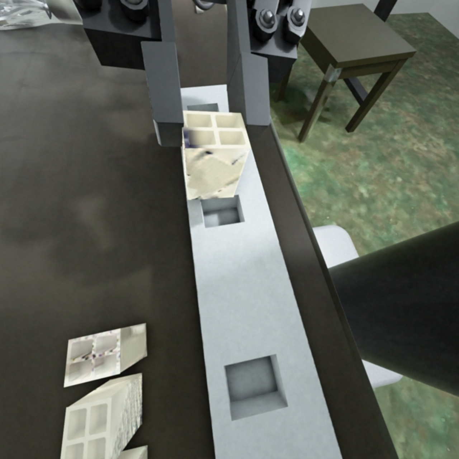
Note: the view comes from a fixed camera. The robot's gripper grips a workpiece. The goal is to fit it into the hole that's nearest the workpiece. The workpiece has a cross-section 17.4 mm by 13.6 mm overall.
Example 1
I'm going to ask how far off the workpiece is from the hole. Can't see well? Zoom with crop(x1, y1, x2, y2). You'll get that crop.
crop(150, 100, 330, 280)
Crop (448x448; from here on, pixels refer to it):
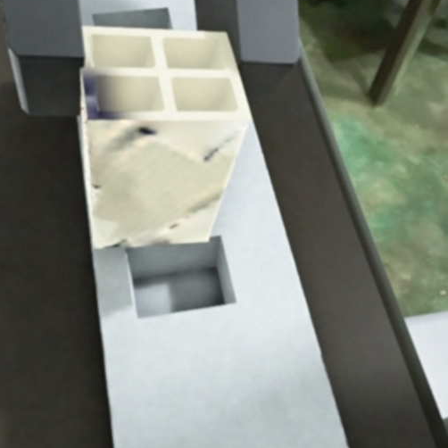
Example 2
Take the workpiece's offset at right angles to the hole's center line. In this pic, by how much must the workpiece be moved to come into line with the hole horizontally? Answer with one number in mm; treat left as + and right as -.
-4.7 mm
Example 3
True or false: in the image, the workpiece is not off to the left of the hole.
False
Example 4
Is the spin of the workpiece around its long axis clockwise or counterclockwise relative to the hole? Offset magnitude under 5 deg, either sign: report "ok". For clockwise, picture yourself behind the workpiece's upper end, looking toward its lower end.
ok
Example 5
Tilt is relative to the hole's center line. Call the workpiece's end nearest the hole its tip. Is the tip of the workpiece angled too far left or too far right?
Too far left
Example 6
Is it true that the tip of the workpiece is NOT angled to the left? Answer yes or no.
no
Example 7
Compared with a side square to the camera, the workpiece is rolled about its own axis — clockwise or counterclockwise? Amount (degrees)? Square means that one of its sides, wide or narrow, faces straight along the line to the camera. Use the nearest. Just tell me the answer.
13.6 deg counterclockwise
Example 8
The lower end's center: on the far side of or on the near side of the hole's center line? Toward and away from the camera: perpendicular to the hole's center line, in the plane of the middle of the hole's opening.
Far side
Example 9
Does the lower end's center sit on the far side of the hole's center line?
Yes
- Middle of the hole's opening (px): (179, 275)
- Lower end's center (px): (146, 207)
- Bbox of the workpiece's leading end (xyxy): [85, 170, 208, 248]
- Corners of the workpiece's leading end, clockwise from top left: (85, 173), (193, 170), (208, 241), (94, 248)
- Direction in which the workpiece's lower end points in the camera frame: [-0.17, 0.39, 0.91]
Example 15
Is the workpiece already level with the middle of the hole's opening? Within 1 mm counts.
No
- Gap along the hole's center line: 13.8 mm
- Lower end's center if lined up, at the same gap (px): (179, 232)
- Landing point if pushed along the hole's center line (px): (152, 253)
